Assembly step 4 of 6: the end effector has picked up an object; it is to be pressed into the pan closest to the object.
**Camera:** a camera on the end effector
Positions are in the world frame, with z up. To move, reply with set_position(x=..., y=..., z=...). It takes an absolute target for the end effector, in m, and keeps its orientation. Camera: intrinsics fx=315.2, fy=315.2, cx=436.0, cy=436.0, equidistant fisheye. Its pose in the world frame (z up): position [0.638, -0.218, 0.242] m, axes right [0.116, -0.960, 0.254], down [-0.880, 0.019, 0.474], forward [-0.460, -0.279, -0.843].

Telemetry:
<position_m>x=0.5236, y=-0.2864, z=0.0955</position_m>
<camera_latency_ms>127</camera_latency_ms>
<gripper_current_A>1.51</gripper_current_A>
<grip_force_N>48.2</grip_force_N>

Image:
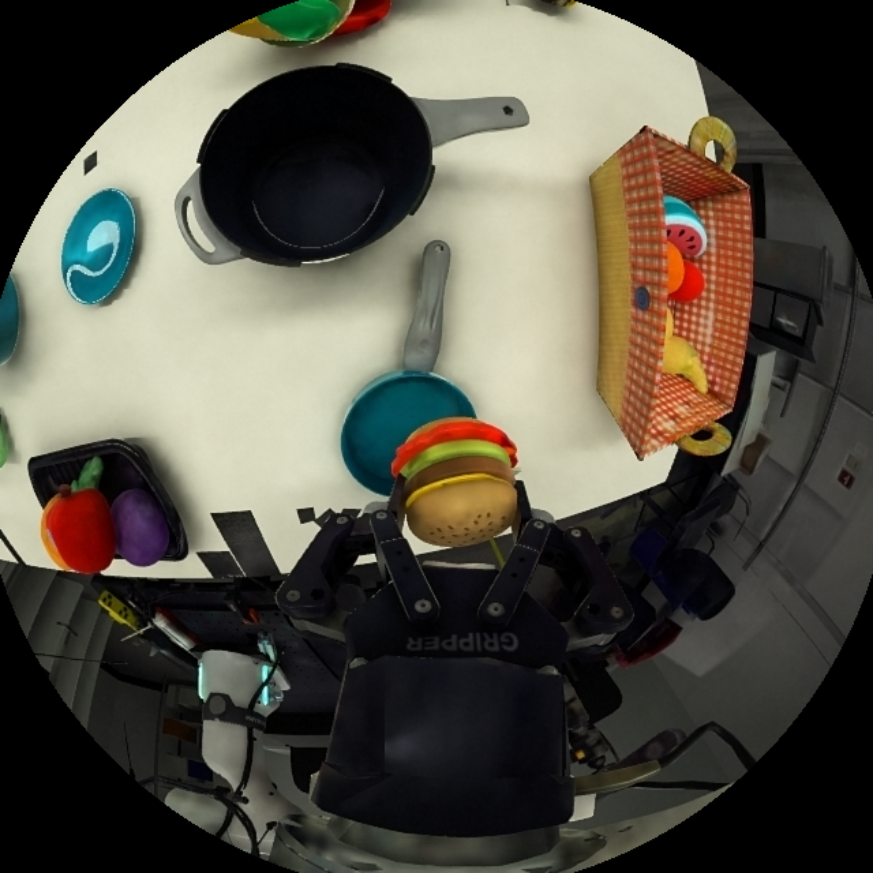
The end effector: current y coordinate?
-0.2864

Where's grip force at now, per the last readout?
48.2 N
